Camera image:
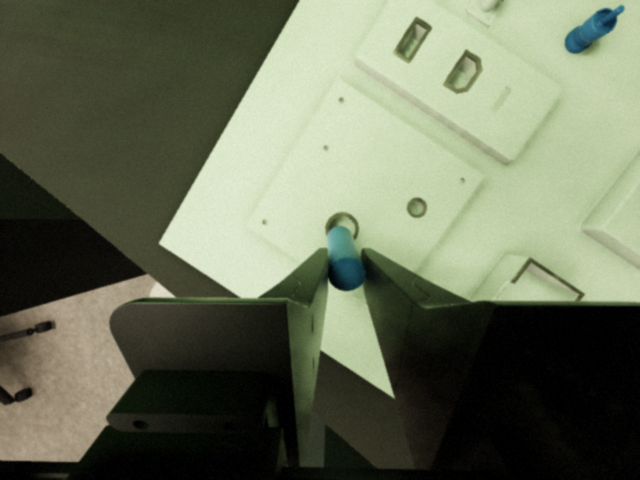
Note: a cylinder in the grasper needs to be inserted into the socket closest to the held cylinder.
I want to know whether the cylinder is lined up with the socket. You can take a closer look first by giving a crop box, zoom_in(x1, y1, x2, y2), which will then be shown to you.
zoom_in(270, 200, 370, 300)
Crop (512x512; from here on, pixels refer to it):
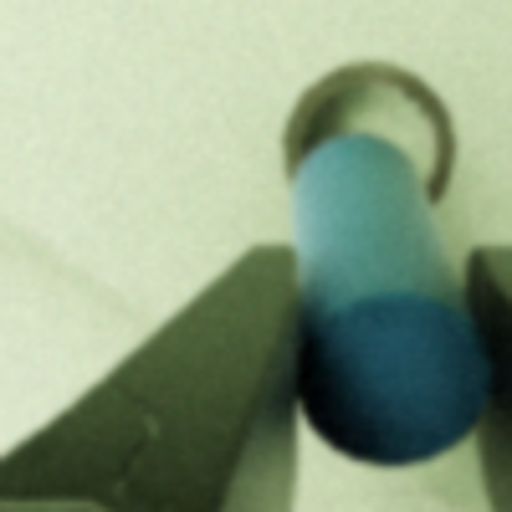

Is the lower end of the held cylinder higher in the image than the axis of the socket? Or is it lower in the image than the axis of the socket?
Lower

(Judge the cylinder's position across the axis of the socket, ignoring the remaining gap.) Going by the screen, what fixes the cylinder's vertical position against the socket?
Bring it higher

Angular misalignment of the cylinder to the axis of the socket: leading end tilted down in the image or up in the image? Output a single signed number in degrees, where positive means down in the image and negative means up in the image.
-14

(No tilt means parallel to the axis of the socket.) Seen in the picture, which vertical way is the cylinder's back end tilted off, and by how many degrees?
Down, 14°

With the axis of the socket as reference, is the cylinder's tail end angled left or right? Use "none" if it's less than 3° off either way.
none
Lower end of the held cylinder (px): (356, 195)
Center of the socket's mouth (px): (368, 151)
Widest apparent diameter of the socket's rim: 136 px
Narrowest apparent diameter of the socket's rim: 134 px
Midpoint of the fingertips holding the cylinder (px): (365, 300)
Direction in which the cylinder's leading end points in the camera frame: [0.02, -0.32, 0.95]
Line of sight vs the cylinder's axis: 18°
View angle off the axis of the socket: 4°

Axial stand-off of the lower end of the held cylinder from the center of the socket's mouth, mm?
Unclear from nearly end-on: about 2 to 18 mm. A look from the side would help.
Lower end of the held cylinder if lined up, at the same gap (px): (371, 153)
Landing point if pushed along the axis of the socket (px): (354, 191)
